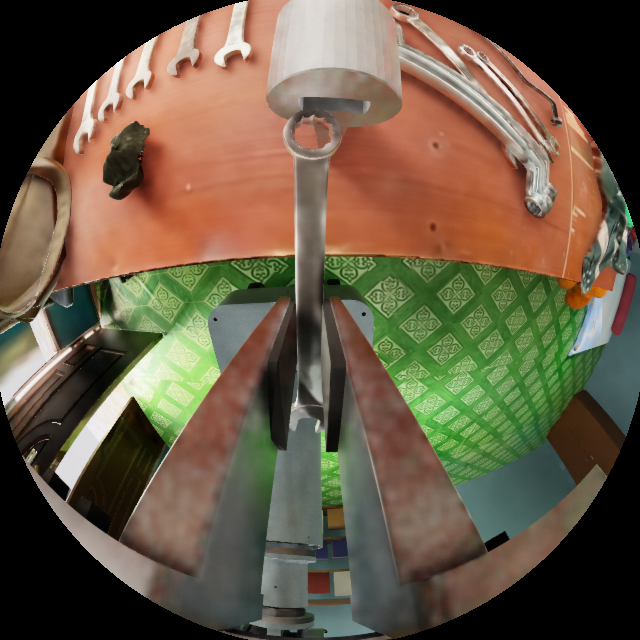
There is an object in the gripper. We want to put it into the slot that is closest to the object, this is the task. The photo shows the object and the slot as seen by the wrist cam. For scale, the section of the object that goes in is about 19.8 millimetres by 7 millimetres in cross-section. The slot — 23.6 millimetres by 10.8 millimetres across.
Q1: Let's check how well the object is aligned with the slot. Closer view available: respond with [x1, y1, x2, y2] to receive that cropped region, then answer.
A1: [230, 10, 470, 250]
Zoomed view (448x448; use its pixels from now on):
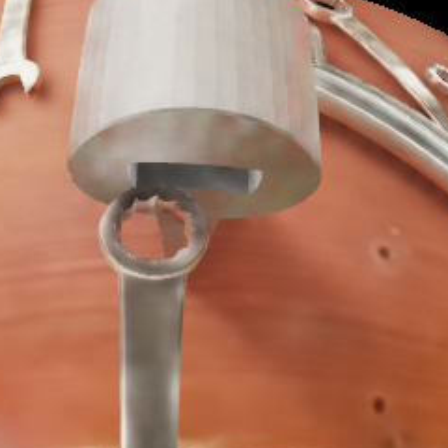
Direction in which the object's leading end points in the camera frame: [0.02, -0.90, -0.44]
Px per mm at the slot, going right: 5.6
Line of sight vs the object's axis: 63.6°
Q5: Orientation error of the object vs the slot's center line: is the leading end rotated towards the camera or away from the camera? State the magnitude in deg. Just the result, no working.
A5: Towards, 0.7°
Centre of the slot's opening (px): (194, 176)
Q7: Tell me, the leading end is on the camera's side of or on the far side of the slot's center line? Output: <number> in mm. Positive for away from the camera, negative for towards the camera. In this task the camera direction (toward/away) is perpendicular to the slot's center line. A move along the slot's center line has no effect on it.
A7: 2.4
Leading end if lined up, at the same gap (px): (193, 186)
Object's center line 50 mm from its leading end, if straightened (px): (146, 438)
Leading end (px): (155, 189)
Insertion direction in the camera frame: [0.03, -0.90, -0.43]
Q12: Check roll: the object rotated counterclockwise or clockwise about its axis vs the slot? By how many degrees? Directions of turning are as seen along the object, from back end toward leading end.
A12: Clockwise, 5.1°
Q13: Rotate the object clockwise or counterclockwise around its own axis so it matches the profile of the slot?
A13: Counterclockwise
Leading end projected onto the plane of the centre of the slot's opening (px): (155, 181)
